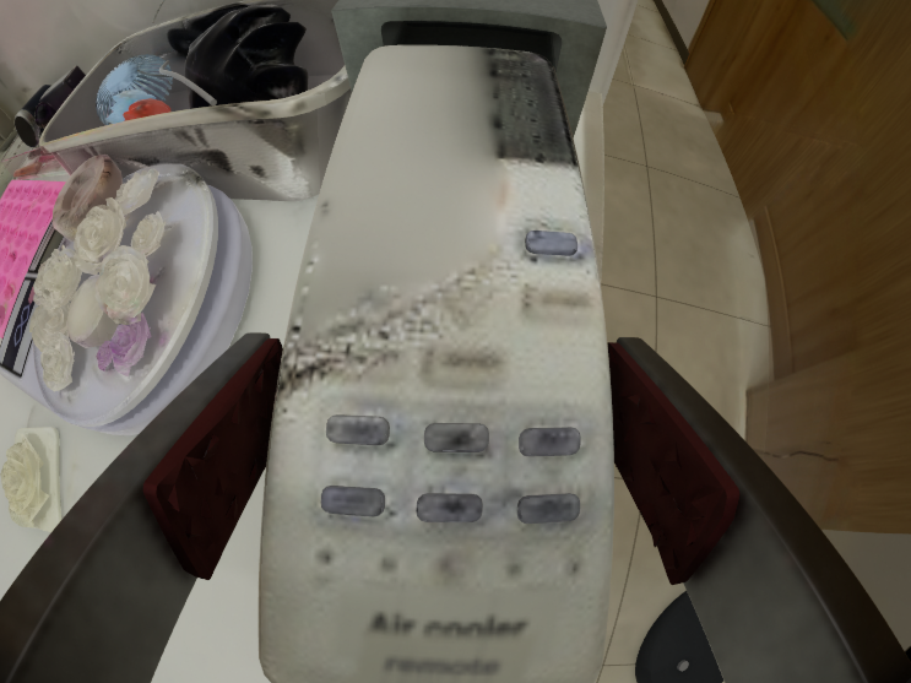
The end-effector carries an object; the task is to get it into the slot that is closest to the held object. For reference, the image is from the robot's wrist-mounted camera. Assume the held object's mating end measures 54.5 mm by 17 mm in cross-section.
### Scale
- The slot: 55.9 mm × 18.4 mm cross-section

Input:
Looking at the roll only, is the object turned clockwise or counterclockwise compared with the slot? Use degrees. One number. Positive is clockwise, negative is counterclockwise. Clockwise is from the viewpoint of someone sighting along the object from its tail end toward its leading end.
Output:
2
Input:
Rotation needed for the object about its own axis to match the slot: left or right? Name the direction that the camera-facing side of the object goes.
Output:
Left
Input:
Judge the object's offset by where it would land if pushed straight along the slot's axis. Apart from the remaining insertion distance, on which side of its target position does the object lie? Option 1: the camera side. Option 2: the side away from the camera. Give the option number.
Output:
2
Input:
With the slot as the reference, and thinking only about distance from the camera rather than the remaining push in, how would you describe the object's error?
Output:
Further from the camera than the target
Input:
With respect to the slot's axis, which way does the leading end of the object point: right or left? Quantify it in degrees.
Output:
Left, 5 degrees
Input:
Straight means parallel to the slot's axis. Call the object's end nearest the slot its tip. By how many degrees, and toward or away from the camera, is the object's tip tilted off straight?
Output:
3 degrees, away from the camera.
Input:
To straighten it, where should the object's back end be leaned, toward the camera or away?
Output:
It should be leaned away from the camera.
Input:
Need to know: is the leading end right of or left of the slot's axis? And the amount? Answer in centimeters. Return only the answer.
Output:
Left, 0.2 cm
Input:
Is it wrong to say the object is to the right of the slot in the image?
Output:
Yes
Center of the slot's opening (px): (470, 46)
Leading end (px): (459, 65)
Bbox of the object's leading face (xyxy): [377, 43, 542, 91]
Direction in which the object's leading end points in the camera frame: [0.05, -0.95, 0.32]
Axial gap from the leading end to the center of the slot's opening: 1.0 cm
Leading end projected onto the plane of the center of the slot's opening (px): (462, 50)
